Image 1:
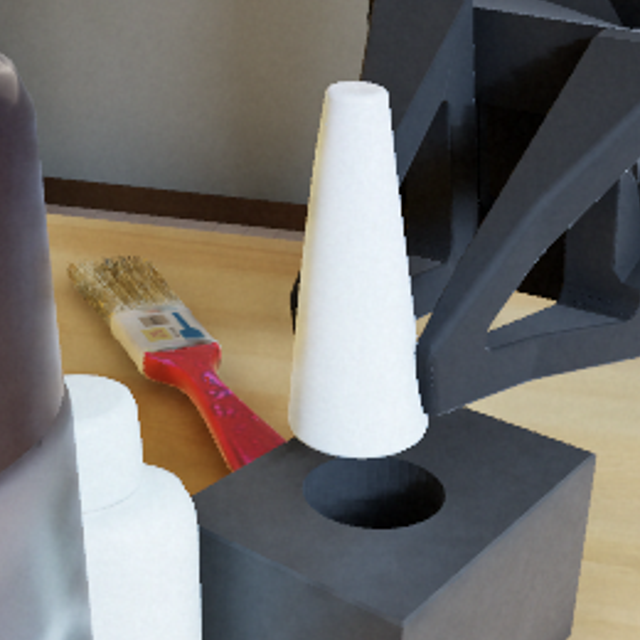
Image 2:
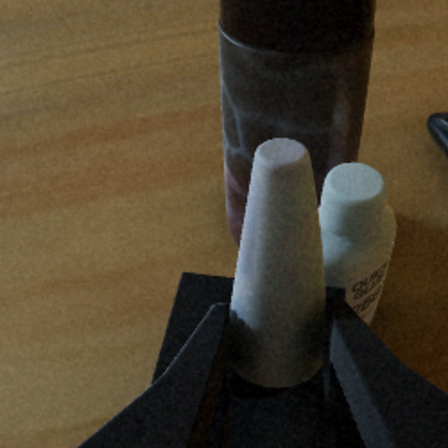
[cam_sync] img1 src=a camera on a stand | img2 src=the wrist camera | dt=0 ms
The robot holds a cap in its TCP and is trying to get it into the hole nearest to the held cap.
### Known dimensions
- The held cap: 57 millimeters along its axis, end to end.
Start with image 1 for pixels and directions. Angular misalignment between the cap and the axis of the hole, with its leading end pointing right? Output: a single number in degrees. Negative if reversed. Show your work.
Leading end at (358, 423)
50 mm back along its center line: (357, 132)
If it were straight, that would be at (368, 127)
The difference has a component of 11.3 px left
At about 6.85 px/mm, that's 11.3 / 6.85 = 1.6 mm
Its tail end leans asin(1.6 / 50) = 2° that way, so its leading end points right
Final answer: 2

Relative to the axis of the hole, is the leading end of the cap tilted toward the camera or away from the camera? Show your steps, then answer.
If it were straight, the cap would be seen about 61° from end-on
It's seen about 58° from end-on
Its tail end leans 61 - 58 = 3° toward the camera, so its leading end points away from the camera
Final answer: away

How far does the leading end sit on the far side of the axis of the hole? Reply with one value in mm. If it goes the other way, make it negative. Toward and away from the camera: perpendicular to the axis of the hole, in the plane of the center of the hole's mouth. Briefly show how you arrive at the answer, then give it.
Image 1: leading end at (358, 423), hole at (374, 490)
Image 2: leading end at (275, 349), hole at (253, 358)
Let g be the gap along the axis, d the offset away from image 1's camera, and s the offset to the right in image 1
s ≈ -3.1 mm
In image 1 it looks 11.0 mm out along the axis: 0.85 g + 0.53 d + 0.01 s = 11.0
In image 2 it looks 2.0 mm out along the axis: 0.49 g - 0.77 d - 0.4 s = 2.0
Solving: g = 9.7 mm, d = 5.2 mm
Final answer: 5.2
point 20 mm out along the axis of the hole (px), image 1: (378, 383)
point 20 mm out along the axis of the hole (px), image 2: (252, 315)
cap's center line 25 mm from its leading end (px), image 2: (278, 280)
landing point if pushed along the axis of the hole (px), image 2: (274, 369)
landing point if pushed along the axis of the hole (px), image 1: (356, 473)

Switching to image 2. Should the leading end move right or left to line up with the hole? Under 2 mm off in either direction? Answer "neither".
left

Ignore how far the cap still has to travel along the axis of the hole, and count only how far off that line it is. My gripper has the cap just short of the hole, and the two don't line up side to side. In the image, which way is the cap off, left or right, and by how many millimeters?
Right, 5.2 mm
